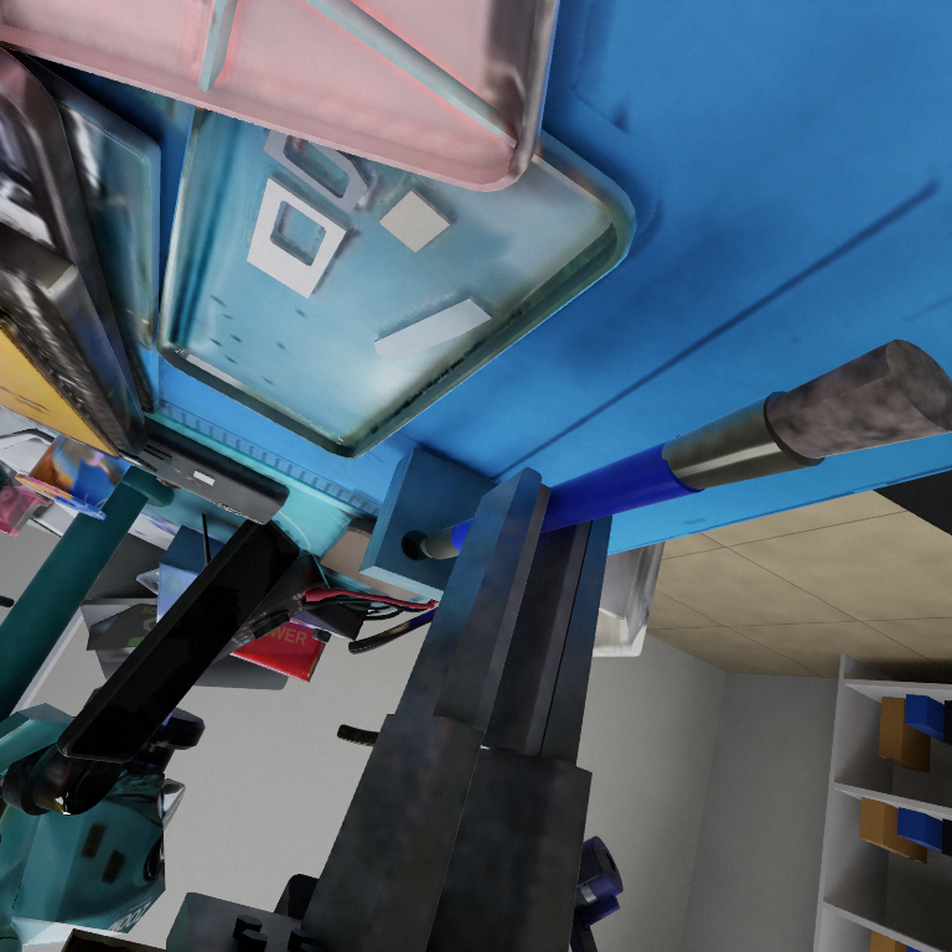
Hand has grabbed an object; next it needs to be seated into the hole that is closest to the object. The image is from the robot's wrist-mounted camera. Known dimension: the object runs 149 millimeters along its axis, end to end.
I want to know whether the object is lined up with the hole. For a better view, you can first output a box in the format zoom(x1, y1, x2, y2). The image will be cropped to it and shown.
zoom(360, 480, 490, 610)
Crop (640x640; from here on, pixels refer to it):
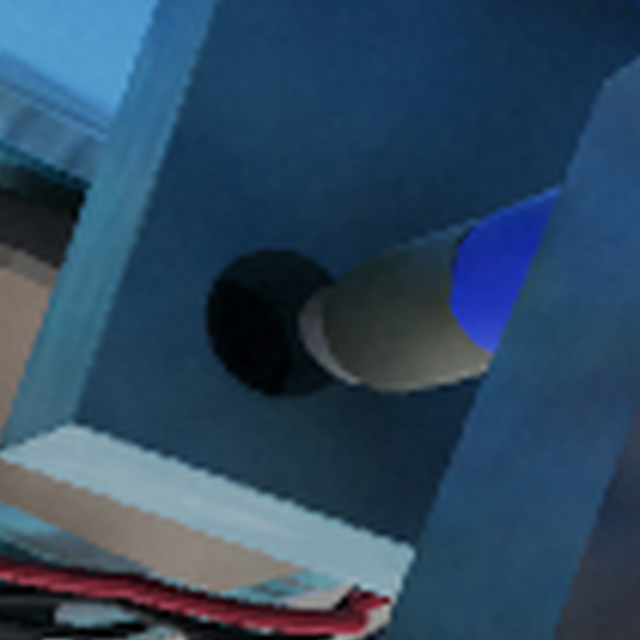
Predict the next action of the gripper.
Move the object 2.7 mm up in the image and 3.4 mm closer to the camera. Then push it straight in.
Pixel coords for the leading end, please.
(355, 336)
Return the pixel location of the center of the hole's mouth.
(281, 323)
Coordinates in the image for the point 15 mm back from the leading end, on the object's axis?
(438, 309)
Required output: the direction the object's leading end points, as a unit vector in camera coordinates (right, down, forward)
[-0.41, 0.22, 0.88]
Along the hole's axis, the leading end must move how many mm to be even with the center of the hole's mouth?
3.2 mm
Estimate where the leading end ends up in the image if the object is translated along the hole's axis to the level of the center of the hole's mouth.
(339, 343)
